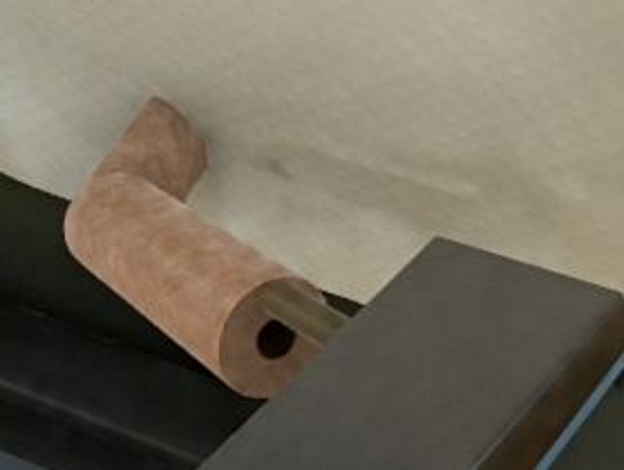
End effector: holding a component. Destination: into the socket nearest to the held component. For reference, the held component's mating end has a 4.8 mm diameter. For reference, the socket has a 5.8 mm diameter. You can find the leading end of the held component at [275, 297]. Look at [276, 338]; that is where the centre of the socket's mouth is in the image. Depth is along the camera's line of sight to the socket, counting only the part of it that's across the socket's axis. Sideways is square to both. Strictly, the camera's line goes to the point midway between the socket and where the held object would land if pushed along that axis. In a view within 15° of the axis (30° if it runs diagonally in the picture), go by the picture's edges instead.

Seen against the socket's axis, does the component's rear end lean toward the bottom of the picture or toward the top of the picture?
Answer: up
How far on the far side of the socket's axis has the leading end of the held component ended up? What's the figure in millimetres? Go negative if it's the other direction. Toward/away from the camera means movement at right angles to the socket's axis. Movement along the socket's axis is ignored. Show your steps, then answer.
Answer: Leading end at [275, 297], socket at [276, 338]
Gap along the axis ≈ 4.8 mm
Pushed straight in, it lands at [258, 285]
Its miss has a component of 45.4 px nearer to the camera
Scale that way ≈ 6.04 px/mm
Offset = 45.4 / 6.04 = 7.5 mm
Answer: -7.5
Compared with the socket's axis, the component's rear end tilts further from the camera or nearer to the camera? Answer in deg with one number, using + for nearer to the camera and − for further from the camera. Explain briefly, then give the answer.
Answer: If it were straight, the component would be seen about 36° from end-on
It's seen about 37° from end-on
Its rear end leans 37 - 36 = 1° further from the camera, so its leading end points nearer to the camera
Answer: -1
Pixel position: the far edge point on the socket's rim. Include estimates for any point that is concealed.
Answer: [290, 348]
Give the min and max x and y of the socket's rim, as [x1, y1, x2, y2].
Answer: [257, 317, 295, 358]
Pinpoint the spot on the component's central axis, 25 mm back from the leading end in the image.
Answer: [388, 364]
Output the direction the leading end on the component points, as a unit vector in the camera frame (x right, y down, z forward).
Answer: [-0.60, -0.25, 0.76]
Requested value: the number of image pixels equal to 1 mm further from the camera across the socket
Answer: 5.9
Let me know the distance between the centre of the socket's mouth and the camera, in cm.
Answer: 16.6 cm
